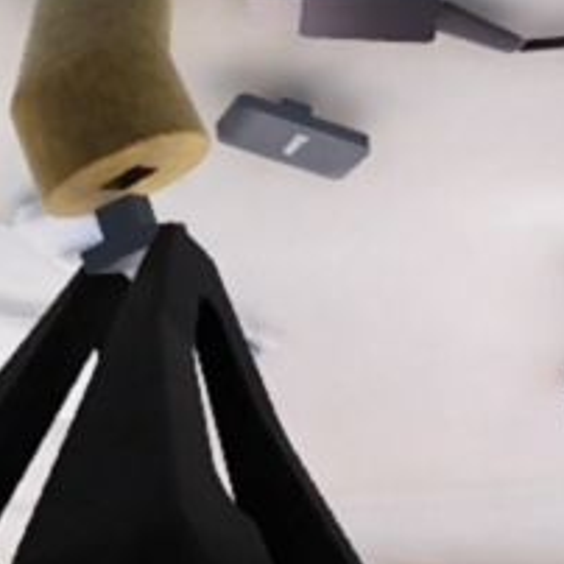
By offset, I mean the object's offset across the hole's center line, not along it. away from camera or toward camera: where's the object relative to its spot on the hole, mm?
away from camera, 4 mm
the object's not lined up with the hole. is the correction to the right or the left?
to the right
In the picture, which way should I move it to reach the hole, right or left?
right
